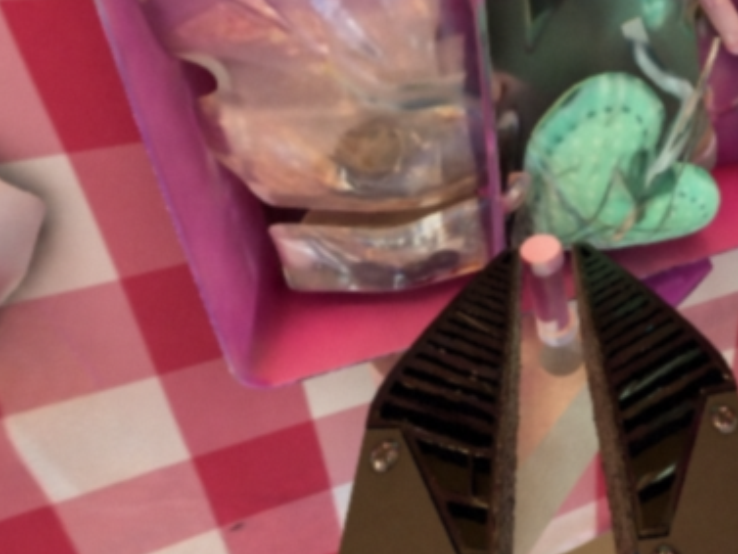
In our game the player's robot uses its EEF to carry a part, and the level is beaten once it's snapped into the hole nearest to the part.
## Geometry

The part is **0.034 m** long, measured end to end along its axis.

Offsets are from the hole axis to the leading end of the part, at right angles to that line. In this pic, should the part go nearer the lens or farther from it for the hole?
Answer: Farther
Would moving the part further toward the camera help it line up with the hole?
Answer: No
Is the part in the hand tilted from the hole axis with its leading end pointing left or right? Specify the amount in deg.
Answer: left, 1 degree
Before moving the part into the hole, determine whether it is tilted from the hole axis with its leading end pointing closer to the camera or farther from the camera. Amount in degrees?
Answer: closer, 1 degree
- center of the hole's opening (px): (562, 354)
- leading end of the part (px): (558, 330)
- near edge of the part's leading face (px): (560, 348)
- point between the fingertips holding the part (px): (545, 251)
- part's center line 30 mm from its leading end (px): (547, 255)
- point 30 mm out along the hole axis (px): (551, 287)
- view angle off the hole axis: 38 degrees
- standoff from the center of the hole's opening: 16.4 mm
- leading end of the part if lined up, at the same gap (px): (556, 319)
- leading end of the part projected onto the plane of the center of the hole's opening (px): (563, 366)
